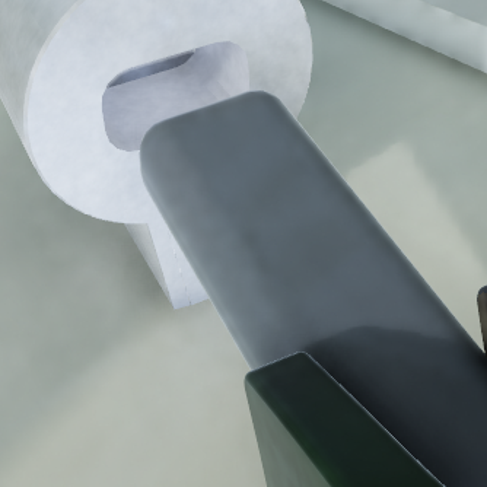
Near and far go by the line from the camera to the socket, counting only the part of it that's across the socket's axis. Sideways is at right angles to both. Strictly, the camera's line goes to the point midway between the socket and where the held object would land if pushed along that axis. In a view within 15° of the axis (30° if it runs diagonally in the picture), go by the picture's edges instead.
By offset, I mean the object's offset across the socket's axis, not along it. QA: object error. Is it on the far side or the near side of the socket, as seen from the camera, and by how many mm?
Near side, 1.6 mm
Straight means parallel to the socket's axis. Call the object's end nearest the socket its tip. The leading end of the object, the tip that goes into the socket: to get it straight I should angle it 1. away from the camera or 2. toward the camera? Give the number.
1
